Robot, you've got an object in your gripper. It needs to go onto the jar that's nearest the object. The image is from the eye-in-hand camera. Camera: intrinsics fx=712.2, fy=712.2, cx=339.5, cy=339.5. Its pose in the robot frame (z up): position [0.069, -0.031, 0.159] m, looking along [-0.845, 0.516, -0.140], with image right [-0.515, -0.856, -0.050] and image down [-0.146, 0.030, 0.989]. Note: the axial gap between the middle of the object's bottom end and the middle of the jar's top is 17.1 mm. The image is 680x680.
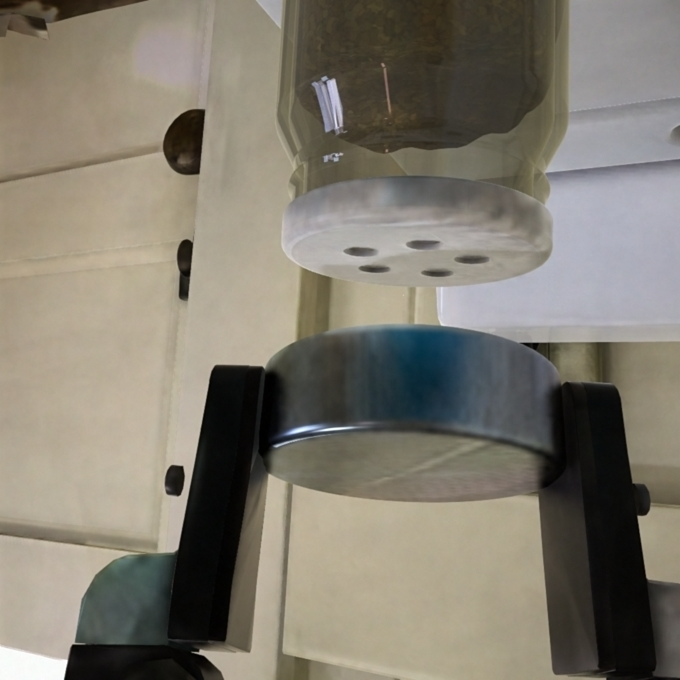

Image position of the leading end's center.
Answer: (409, 382)
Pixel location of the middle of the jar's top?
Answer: (413, 260)
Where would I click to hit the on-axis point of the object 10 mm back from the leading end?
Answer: (407, 446)
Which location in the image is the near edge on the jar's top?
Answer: (415, 218)
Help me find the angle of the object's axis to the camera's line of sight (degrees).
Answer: 70°
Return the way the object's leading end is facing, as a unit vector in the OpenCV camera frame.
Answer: [0.06, -0.92, 0.40]
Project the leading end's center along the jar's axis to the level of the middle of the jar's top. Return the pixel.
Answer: (413, 274)
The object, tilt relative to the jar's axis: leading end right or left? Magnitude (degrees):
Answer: left, 1°
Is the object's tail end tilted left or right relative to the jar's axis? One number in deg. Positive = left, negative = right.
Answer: -1
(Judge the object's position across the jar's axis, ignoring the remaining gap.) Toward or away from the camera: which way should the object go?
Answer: Toward the camera
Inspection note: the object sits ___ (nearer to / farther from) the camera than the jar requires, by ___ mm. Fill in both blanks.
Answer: Farther from, 8.8 mm
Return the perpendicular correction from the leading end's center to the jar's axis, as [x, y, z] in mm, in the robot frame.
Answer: [7.9, -3.8, 0.0]
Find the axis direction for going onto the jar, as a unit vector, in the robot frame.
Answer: [0.00, 0.00, -1.00]
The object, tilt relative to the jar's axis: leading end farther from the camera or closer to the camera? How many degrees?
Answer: farther, 15°
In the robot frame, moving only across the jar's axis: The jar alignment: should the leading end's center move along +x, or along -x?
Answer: +x
